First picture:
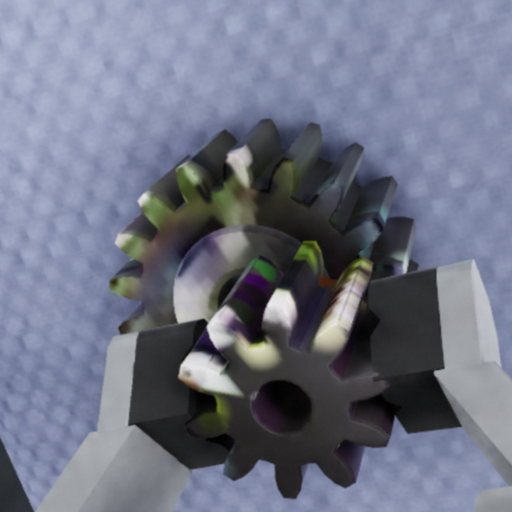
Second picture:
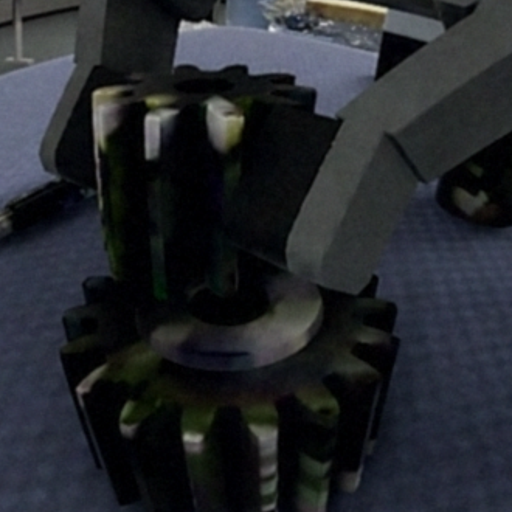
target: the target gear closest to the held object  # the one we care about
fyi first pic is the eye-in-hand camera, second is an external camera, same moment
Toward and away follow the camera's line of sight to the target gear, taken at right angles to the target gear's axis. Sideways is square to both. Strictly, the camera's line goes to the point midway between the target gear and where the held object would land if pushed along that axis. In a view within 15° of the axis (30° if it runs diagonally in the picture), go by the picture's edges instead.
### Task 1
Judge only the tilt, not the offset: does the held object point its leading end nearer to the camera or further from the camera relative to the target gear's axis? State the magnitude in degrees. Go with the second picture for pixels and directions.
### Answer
Further, 1°
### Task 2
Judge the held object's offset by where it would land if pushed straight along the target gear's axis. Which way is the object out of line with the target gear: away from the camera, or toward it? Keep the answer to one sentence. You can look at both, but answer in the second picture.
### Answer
It is out of line away from the camera.
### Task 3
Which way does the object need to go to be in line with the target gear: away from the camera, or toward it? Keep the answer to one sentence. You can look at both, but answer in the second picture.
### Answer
It needs to go toward the camera.
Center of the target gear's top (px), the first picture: (251, 309)
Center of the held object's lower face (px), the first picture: (315, 329)
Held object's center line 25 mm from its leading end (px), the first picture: (281, 407)
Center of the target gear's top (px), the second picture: (229, 295)
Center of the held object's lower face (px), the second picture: (200, 244)
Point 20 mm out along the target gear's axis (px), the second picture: (232, 162)
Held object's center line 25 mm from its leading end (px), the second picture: (204, 85)
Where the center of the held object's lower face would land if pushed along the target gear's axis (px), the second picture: (200, 258)
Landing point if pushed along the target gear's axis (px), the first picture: (318, 323)
